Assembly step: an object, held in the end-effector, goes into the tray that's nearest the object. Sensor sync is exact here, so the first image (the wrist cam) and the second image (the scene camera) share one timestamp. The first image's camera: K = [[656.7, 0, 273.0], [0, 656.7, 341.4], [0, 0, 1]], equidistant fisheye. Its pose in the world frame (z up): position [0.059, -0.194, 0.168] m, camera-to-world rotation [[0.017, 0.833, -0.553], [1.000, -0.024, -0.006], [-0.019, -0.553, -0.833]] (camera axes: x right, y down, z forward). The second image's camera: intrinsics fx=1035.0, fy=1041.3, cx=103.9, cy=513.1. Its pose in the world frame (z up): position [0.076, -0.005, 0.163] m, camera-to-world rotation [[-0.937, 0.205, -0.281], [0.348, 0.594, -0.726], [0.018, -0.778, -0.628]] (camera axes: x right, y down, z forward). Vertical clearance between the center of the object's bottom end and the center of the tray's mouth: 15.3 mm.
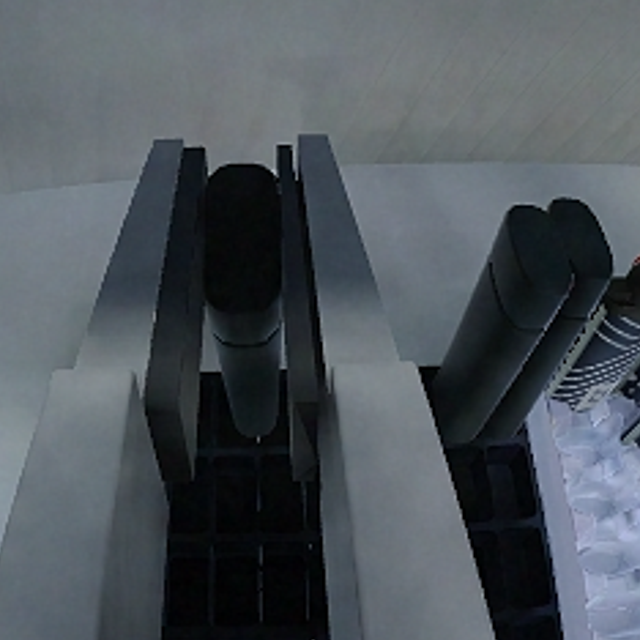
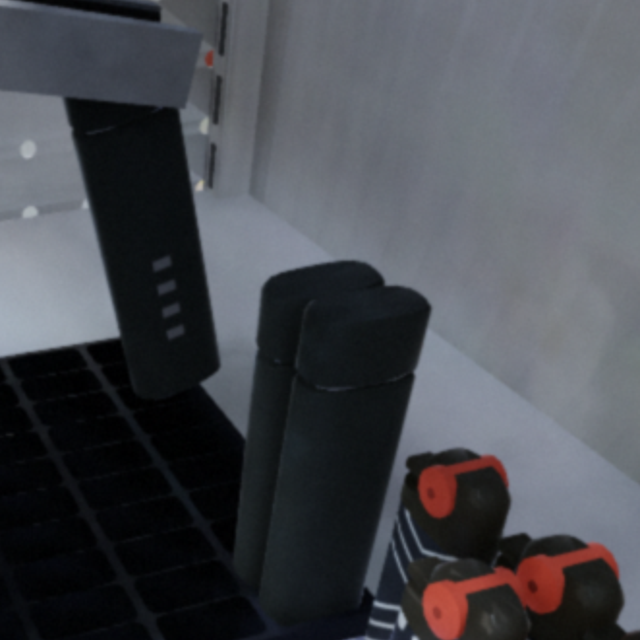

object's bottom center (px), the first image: (255, 392)
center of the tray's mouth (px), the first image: (258, 410)
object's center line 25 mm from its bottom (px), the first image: (252, 361)
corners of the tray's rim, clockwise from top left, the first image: (87, 379), (430, 371), (441, 441), (77, 448)
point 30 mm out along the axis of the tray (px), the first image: (252, 348)
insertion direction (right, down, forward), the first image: [0.02, 0.55, 0.83]
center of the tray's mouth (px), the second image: (185, 429)
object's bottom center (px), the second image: (177, 379)
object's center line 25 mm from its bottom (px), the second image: (159, 292)
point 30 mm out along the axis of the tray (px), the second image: (194, 322)
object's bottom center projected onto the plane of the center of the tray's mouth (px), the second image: (173, 431)
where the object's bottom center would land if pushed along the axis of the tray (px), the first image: (257, 421)
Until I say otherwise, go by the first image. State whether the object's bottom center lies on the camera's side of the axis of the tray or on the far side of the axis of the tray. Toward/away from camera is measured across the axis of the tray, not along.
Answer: camera's side
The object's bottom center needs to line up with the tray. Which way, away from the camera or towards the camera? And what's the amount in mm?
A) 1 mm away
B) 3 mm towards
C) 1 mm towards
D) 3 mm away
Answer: D
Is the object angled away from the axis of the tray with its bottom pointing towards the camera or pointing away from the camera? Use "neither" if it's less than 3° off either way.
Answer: away
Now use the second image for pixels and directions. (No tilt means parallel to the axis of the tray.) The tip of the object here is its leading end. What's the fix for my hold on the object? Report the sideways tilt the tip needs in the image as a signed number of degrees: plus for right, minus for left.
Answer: -12°
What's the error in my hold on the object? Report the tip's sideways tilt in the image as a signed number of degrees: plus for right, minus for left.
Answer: 12°
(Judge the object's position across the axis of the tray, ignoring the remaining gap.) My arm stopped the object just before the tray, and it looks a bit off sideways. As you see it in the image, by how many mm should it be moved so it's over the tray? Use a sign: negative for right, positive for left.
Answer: -3 mm
